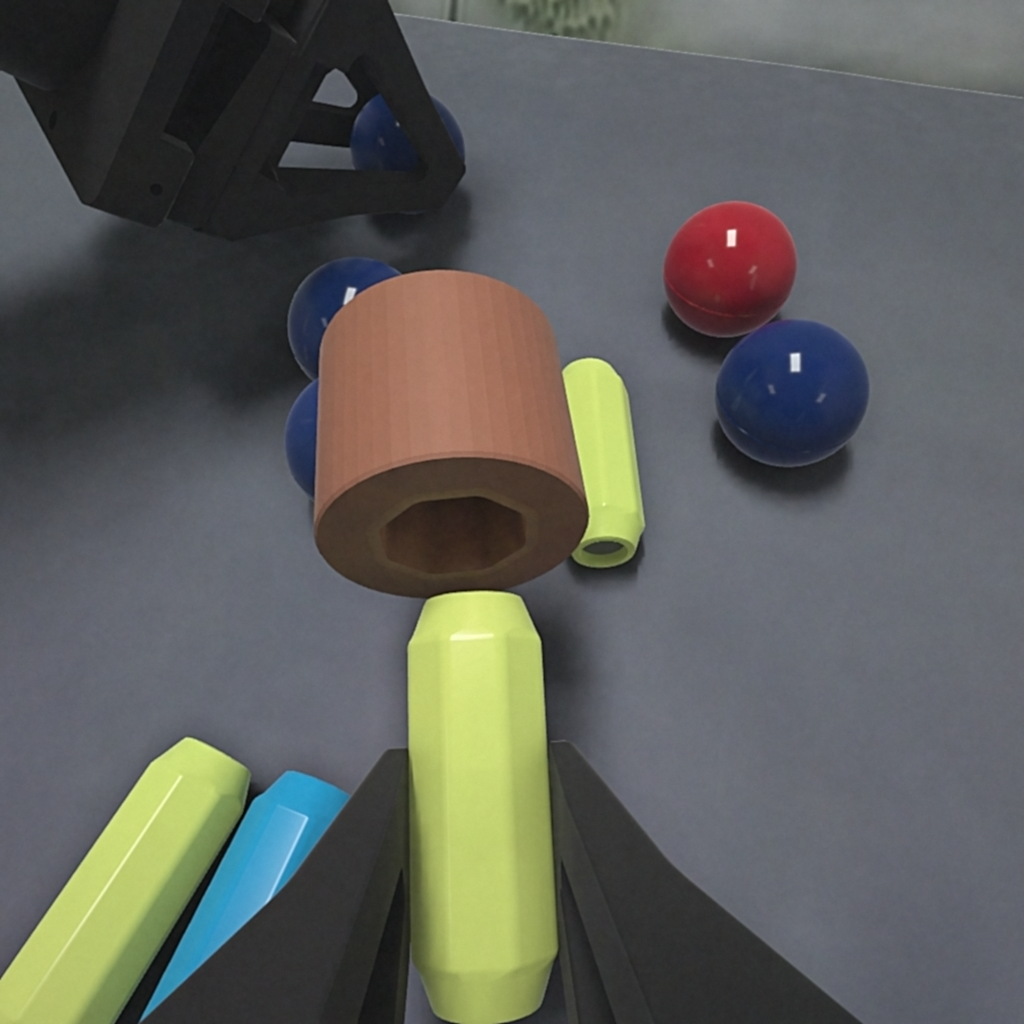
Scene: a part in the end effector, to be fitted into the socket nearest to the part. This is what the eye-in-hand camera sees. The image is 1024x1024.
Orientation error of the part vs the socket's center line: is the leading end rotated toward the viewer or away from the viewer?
toward
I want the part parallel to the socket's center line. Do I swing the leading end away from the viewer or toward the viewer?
away
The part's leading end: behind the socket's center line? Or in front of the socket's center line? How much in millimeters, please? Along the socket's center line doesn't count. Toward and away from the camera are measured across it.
behind, 8.8 mm
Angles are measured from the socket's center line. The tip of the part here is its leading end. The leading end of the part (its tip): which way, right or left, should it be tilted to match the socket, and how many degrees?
Left, 3°
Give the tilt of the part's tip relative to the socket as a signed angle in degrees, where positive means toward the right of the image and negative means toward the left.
+3°
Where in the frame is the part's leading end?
[473, 598]
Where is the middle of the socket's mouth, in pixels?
[454, 538]
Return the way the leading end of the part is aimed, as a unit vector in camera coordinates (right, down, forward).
[-0.05, -0.96, 0.27]
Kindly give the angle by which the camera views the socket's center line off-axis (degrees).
59°
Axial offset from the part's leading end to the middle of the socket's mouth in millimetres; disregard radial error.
5.1 mm
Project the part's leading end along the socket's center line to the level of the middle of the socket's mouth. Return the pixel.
[470, 567]
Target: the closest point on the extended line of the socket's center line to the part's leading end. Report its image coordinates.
[457, 570]
